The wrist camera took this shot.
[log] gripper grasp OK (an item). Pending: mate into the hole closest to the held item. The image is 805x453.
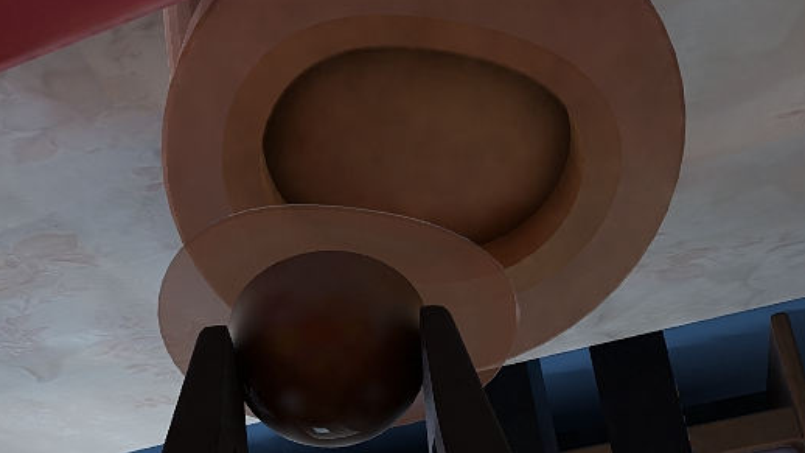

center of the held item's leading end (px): (340, 319)
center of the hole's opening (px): (422, 167)
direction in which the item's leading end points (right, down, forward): [-0.02, -0.63, 0.78]
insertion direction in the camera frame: [-0.01, -0.55, 0.84]
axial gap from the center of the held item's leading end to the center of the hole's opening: 33.0 mm
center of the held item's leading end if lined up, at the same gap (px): (444, 271)
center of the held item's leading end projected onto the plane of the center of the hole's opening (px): (335, 209)
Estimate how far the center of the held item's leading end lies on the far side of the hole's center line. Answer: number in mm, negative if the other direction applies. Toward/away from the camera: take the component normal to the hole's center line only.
5.4
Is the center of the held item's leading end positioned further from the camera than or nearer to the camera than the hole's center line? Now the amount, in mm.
further, 5.4 mm
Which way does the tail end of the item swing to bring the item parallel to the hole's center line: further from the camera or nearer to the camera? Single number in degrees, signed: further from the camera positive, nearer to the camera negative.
-6
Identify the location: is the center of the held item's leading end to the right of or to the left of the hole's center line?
left
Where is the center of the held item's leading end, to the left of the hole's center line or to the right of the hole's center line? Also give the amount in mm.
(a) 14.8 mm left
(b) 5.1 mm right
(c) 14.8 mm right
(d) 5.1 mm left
a
